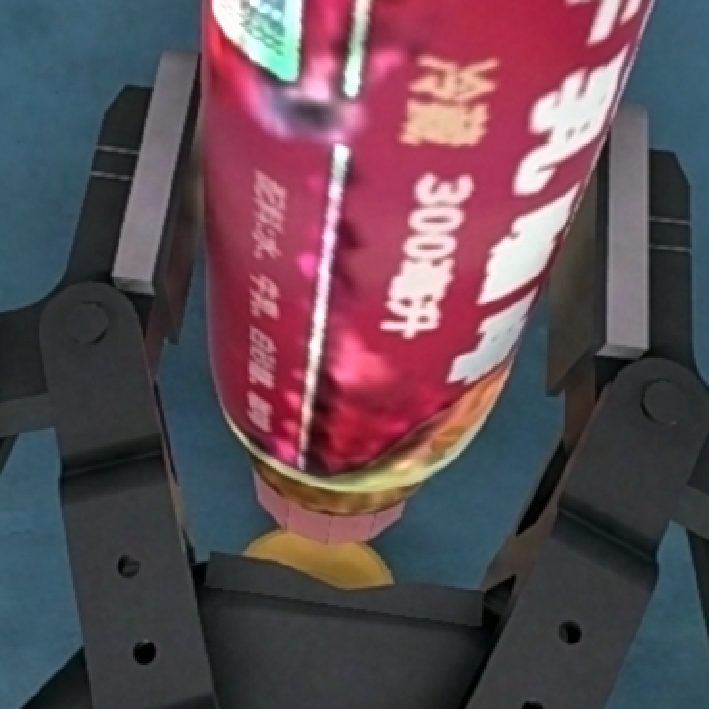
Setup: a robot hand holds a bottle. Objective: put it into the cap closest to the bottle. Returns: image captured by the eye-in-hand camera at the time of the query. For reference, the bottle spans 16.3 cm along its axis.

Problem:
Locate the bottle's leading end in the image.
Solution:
(331, 474)
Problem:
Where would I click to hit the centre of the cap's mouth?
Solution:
(314, 584)
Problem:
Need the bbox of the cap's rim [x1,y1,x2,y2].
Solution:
[240, 530, 387, 645]
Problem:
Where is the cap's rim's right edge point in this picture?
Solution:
(387, 596)
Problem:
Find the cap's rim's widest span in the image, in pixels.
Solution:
148 px
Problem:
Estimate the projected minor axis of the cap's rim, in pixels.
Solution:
113 px
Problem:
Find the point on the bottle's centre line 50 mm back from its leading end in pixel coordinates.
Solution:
(360, 316)
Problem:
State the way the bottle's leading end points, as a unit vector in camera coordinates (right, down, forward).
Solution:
[-0.05, 0.64, 0.77]
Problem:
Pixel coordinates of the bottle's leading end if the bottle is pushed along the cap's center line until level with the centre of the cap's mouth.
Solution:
(313, 595)
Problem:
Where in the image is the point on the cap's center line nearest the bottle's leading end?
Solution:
(331, 463)
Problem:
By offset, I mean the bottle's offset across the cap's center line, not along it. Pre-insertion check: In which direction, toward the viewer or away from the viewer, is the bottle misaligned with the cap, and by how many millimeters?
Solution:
Toward the viewer, 3.4 mm
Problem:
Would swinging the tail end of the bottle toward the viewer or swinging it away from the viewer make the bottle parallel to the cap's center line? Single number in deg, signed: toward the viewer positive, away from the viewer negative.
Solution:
-15
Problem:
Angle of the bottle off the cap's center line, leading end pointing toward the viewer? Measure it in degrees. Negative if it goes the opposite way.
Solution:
-15
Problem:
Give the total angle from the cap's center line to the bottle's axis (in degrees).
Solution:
15°
